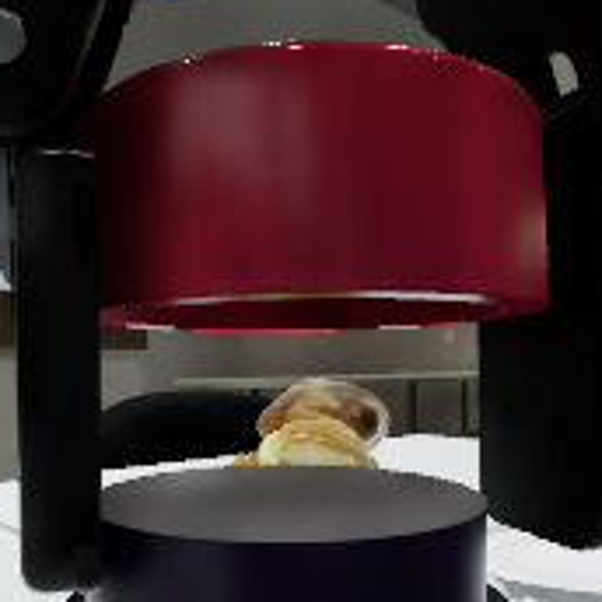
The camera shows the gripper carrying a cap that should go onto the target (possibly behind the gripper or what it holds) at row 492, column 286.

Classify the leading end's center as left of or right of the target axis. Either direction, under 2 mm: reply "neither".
right

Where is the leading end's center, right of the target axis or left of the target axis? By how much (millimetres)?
2.8 mm right

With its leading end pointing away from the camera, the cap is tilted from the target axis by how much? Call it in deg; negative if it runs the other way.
-1

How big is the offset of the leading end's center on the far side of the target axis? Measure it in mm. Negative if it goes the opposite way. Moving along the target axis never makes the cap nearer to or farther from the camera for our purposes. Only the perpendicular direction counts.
3.8
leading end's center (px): (311, 317)
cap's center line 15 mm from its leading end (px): (309, 185)
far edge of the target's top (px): (289, 463)
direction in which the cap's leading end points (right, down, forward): [0.02, 1.00, -0.01]

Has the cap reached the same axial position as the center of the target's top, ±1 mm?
no
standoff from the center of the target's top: 19.1 mm
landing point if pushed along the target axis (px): (311, 486)
